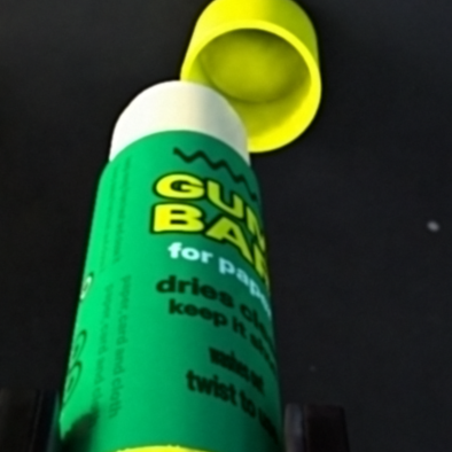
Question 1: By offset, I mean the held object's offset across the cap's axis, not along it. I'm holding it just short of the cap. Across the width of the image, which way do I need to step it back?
To the right.

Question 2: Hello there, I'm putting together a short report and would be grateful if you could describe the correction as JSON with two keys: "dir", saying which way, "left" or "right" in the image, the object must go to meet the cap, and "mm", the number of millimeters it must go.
{"dir": "right", "mm": 12.4}

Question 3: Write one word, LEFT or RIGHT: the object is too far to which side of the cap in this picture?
LEFT

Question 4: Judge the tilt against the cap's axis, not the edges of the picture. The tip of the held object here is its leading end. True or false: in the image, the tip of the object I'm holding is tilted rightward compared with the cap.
False

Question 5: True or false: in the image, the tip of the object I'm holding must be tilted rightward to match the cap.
True

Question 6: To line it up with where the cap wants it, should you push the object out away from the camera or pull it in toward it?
Pull in

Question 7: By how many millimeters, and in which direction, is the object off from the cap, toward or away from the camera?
5.9 mm away from the camera

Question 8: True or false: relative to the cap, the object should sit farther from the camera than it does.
False

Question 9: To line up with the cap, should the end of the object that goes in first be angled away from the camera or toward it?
away

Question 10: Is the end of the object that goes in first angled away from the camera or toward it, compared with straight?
toward
